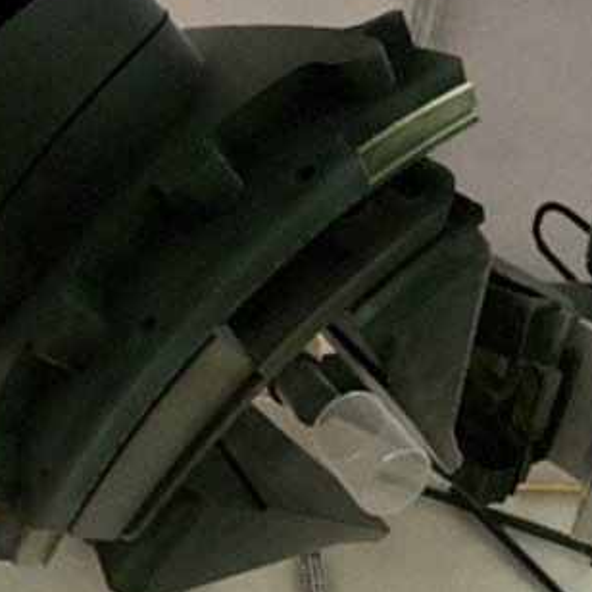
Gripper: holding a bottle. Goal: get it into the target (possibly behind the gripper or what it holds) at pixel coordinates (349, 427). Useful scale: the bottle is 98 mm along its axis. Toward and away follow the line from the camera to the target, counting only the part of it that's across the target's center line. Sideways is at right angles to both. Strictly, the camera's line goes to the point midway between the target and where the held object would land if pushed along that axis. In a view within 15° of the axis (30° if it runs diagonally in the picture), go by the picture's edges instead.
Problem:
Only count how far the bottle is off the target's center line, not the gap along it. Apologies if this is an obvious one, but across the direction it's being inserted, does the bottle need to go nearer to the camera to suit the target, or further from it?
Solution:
nearer

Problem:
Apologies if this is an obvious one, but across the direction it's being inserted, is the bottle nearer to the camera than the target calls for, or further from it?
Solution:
further
